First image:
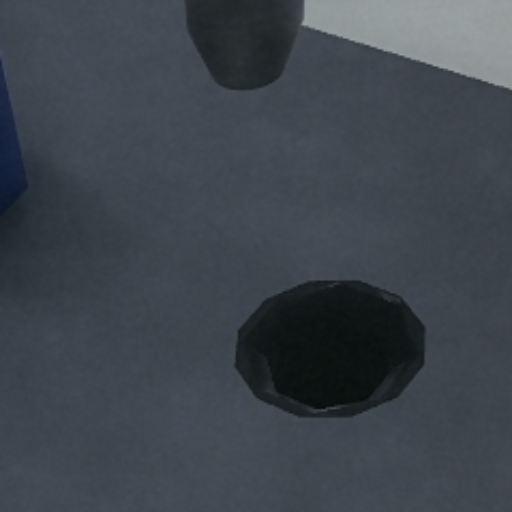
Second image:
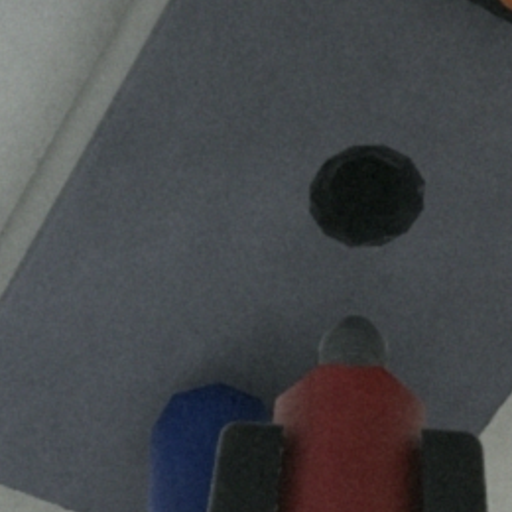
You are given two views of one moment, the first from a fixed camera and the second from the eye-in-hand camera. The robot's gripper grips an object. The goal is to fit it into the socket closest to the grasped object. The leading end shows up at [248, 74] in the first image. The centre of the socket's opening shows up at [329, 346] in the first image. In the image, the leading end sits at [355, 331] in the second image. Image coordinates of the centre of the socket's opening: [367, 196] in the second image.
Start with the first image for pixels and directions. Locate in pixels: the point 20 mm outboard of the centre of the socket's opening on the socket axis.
[328, 143]

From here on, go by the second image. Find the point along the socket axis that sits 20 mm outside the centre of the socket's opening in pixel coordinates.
[384, 275]

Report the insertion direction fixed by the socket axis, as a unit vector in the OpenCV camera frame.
[-0.11, -0.46, 0.88]

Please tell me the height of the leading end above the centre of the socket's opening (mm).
23.1 mm

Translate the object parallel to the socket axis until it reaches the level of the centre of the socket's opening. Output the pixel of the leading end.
[337, 235]

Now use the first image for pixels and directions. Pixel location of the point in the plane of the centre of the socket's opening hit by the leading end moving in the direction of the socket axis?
[261, 314]

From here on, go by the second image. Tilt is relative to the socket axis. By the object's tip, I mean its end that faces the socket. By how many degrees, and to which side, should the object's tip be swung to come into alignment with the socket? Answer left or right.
7 degrees, left

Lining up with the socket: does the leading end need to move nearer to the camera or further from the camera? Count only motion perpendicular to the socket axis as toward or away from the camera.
Nearer

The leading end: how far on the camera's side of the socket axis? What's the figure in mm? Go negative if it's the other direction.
-4.9
